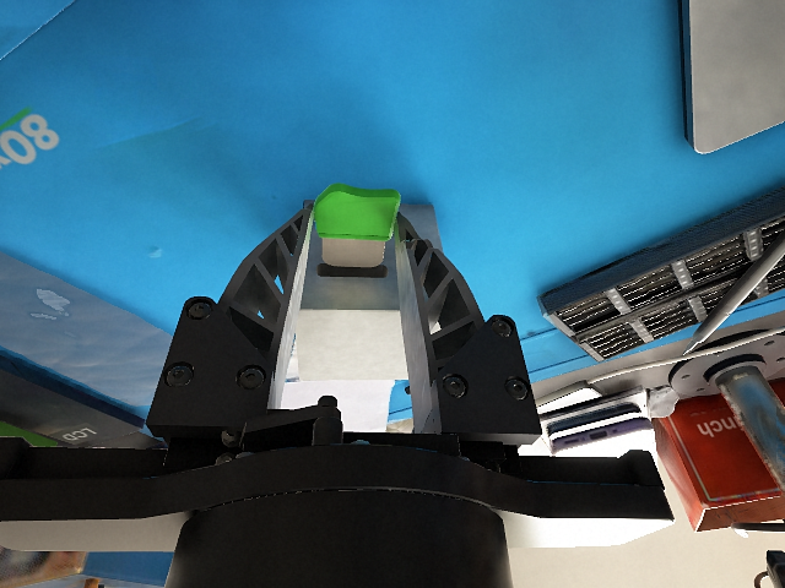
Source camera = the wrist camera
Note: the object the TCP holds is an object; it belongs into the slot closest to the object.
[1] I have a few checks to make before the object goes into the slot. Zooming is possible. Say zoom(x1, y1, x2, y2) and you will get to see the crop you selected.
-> zoom(270, 130, 450, 310)
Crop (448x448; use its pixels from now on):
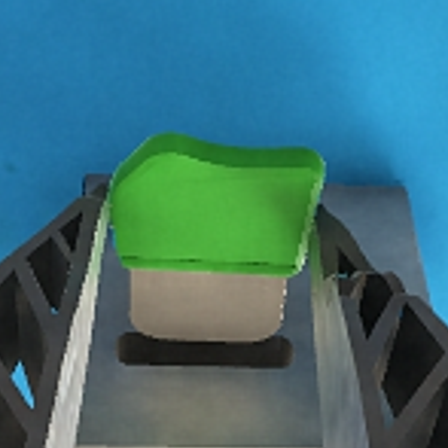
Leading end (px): [204, 340]
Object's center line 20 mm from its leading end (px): [209, 270]
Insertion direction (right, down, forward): [-0.11, 0.66, 0.74]
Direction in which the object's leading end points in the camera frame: [-0.11, 0.49, 0.87]
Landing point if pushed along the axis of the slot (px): [203, 357]
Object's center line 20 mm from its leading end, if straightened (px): [209, 249]

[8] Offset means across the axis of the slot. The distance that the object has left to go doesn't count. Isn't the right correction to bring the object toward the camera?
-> No

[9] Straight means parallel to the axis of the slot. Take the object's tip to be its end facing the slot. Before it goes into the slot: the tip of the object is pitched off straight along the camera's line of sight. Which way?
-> Away from the lens
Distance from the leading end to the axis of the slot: 1.8 mm
